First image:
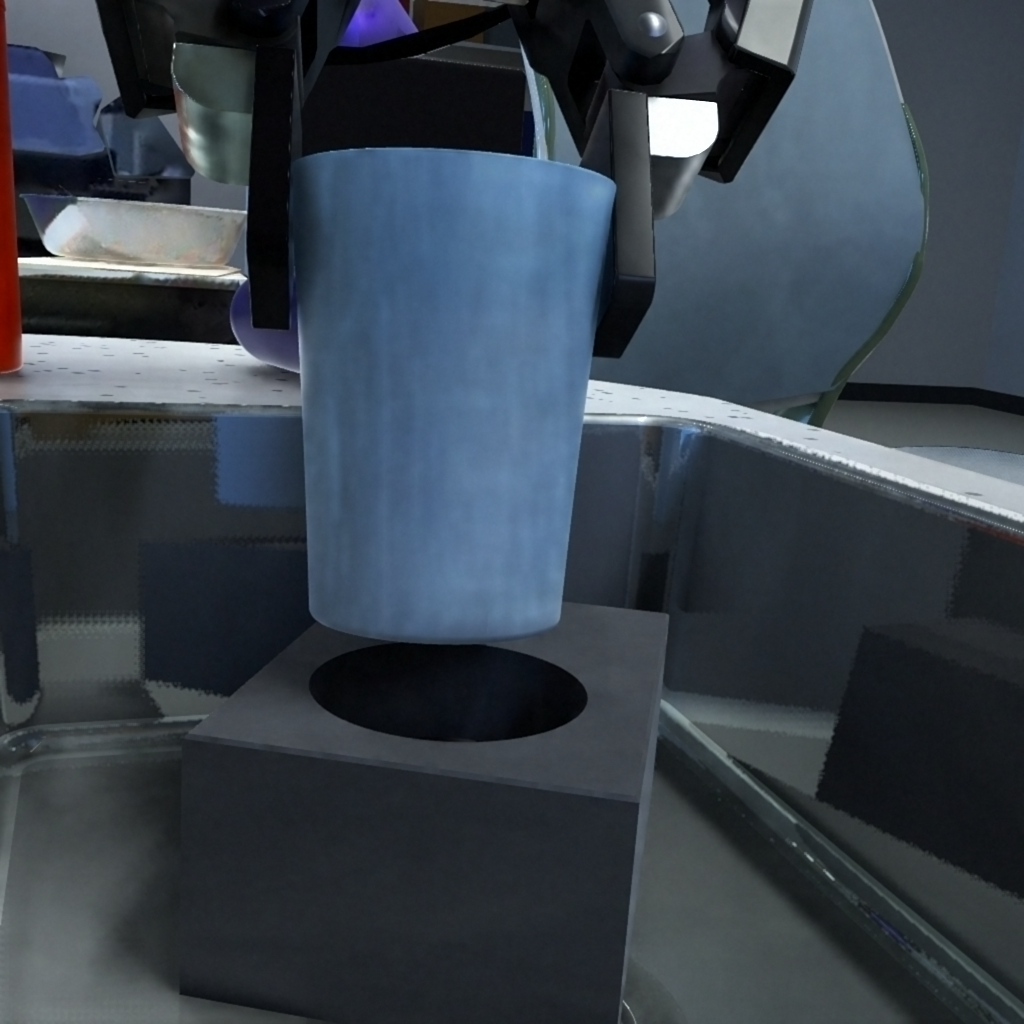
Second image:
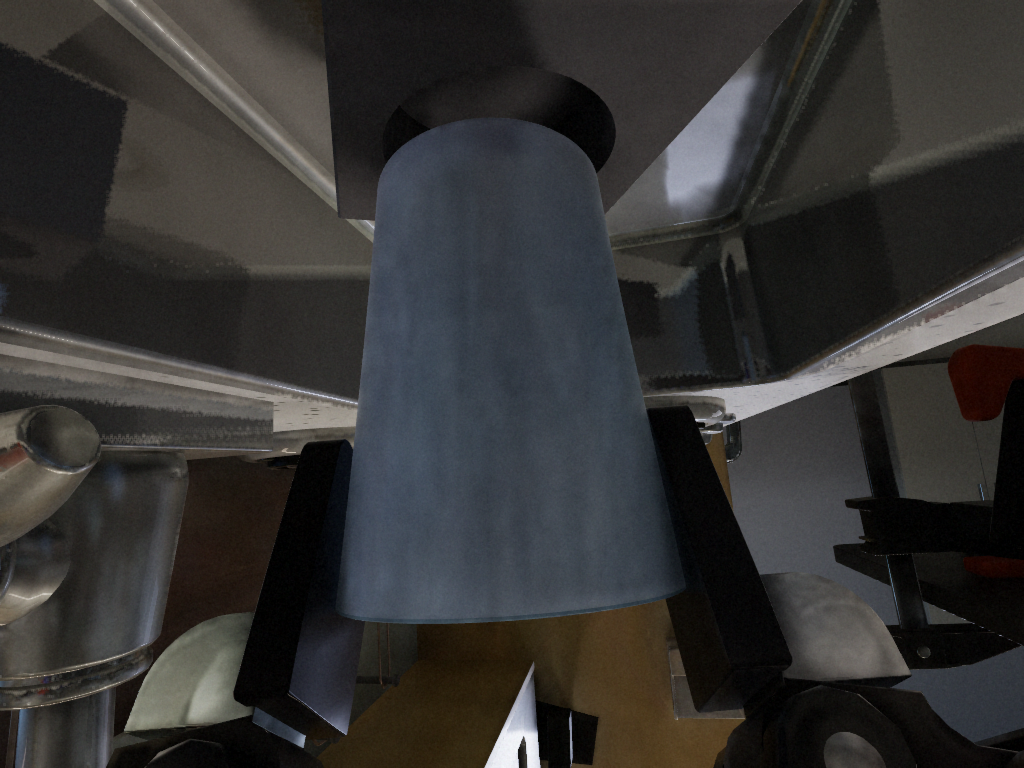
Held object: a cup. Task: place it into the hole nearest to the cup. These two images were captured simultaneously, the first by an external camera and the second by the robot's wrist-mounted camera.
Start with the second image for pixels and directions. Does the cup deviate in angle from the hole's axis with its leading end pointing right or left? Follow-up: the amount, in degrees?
0°
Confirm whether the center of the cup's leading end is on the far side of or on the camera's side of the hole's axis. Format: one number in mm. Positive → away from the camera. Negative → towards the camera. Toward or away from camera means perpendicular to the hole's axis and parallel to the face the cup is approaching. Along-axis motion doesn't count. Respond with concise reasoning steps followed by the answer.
The second image: leading end at (488, 196), hole at (499, 154)
The first image: leading end at (435, 618), hole at (449, 686)
Let g be the gap along the axis, d the offset away from the second image's camera, and s the offset to the right in the second image
s ≈ -2.6 mm
In the second image it looks 6.7 mm out along the axis: 0.83 g + 0.56 d + 0.01 s = 6.7
In the first image it looks 10.3 mm out along the axis: 0.93 g - 0.35 d + 0.03 s = 10.3
Solving: g = 10.1 mm, d = -2.9 mm
Answer: -2.9
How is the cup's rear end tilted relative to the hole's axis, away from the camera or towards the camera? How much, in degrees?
6° towards
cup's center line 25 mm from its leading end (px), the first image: (442, 457)
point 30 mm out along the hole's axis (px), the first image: (460, 497)
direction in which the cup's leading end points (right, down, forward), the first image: [-0.05, 0.99, 0.11]
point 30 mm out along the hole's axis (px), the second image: (511, 306)
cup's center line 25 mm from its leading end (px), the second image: (496, 325)
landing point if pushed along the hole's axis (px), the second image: (485, 145)
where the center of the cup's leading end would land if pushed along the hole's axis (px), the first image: (431, 679)
